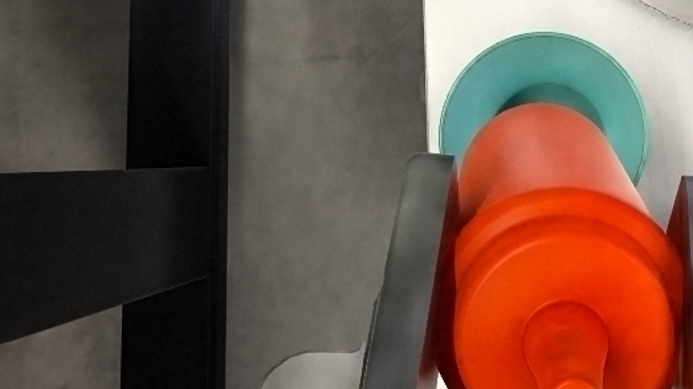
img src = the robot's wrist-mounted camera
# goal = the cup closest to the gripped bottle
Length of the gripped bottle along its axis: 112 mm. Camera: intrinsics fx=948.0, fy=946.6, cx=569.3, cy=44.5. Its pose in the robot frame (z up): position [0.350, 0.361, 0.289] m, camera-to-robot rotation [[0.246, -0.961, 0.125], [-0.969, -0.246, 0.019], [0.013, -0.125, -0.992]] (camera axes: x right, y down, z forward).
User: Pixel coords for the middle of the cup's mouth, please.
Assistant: (543, 135)

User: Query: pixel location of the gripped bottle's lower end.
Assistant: (539, 180)

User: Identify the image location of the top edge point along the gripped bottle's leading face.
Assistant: (540, 102)

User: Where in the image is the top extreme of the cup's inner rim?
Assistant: (544, 35)

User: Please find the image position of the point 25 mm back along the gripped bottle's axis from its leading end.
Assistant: (544, 208)

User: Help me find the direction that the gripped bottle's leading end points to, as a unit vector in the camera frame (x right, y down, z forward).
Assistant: [-0.07, -0.07, 1.00]

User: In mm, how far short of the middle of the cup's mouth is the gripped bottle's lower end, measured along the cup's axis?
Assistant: Can't tell exactly when looking along the axis: about 0 to 14 mm. A side view would settle it.

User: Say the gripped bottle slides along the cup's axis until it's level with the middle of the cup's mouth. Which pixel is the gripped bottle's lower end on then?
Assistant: (540, 180)

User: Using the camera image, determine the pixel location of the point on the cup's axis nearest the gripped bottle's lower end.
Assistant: (543, 134)

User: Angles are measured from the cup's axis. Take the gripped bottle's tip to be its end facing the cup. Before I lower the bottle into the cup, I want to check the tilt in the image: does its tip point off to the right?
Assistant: No

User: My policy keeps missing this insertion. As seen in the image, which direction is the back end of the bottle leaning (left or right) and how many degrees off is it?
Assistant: Right, 3 degrees

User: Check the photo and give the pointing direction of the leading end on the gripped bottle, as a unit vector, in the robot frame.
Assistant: [0.18, 0.10, -0.98]

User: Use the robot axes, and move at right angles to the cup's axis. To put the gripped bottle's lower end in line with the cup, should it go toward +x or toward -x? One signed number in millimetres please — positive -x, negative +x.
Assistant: -10.0

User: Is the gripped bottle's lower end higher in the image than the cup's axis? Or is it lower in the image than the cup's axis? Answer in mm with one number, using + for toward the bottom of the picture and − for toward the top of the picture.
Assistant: 10.1

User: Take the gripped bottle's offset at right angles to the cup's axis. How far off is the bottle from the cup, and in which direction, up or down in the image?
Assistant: 10.1 mm down

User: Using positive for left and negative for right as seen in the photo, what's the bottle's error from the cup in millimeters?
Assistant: +0.7 mm

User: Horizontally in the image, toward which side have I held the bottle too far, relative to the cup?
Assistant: The left.

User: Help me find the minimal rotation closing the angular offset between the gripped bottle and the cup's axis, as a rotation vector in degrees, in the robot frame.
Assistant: [-6, 10, 0]

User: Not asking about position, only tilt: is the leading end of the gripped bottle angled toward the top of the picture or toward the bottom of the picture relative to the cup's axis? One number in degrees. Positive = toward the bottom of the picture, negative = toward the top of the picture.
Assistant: -11

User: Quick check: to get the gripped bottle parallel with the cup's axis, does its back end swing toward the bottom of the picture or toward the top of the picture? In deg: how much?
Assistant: up, 11°

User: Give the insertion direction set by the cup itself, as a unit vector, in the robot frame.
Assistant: [0.00, 0.00, -1.00]
